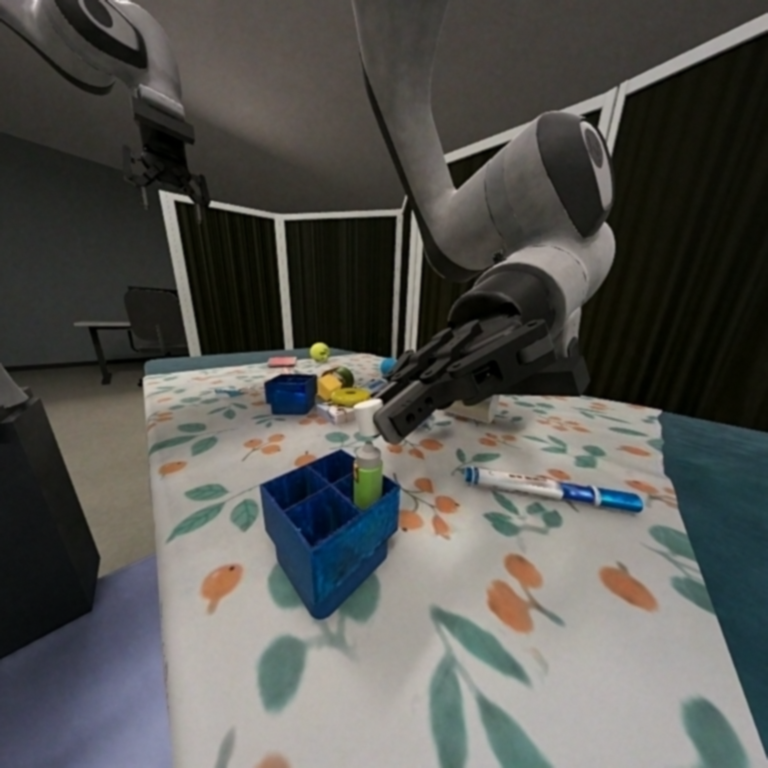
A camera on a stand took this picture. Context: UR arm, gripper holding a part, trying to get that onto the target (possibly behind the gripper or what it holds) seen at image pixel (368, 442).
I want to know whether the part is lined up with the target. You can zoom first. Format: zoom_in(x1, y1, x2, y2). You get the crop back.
zoom_in(350, 370, 450, 470)
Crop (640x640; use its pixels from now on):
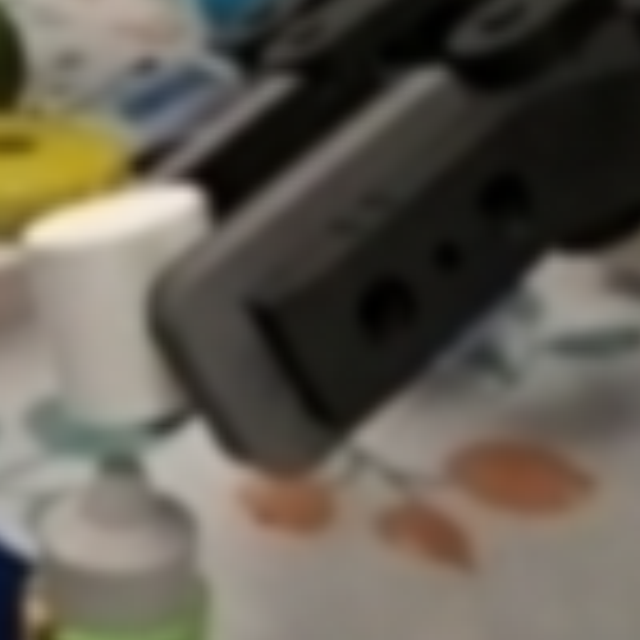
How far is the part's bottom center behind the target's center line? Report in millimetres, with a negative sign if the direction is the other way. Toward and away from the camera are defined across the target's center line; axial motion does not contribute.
5
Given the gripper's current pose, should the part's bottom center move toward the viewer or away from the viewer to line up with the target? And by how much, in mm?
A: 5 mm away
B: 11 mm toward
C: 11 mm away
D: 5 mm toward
D
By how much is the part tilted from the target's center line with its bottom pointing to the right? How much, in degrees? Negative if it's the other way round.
14.1
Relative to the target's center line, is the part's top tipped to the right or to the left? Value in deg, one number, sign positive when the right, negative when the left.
-14.1
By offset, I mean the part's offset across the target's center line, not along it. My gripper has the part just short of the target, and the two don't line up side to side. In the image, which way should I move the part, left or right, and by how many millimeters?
Left, 3 mm
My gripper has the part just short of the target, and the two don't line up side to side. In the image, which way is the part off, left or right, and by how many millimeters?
Right, 3 mm
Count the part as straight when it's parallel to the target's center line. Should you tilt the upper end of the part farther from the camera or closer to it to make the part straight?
closer
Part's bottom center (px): (155, 392)
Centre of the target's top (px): (120, 465)
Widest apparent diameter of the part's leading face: 185 px
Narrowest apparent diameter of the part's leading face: 54 px
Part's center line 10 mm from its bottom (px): (131, 293)
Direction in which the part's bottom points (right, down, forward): [0.22, 0.97, 0.11]
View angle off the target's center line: 60.6 degrees
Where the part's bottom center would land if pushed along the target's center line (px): (154, 440)
